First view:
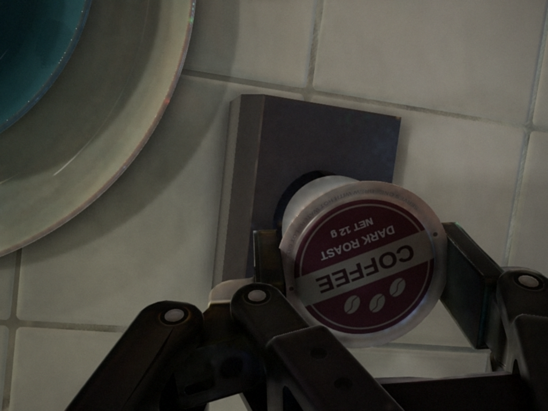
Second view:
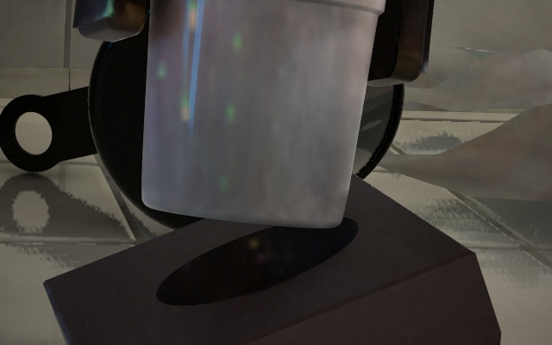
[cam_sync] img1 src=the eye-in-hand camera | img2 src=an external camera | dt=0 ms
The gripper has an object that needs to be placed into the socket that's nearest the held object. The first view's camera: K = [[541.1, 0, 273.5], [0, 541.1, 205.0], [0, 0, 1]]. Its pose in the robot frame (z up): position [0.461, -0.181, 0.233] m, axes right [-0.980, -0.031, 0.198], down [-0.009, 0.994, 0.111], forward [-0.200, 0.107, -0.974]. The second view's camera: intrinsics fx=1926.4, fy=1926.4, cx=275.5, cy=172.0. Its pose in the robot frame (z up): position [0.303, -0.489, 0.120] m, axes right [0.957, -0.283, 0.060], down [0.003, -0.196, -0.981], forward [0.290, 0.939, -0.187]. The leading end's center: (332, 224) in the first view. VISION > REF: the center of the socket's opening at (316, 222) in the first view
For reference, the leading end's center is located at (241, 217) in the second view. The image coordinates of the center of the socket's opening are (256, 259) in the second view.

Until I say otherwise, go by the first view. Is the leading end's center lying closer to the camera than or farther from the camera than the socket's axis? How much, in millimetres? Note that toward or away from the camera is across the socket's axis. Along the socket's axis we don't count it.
0.0 mm
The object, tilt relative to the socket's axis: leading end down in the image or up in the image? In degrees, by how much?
12 degrees up
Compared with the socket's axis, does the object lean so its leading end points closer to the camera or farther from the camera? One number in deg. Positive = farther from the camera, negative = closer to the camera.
25
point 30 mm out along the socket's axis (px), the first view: (371, 239)
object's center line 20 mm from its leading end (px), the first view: (344, 241)
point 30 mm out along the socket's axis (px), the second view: (204, 110)
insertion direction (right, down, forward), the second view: [0.32, 0.92, 0.22]
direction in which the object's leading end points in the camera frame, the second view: [-0.11, 0.99, 0.03]
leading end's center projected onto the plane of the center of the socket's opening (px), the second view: (256, 261)
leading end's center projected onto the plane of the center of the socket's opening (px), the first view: (317, 220)
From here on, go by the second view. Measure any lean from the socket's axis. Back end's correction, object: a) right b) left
b
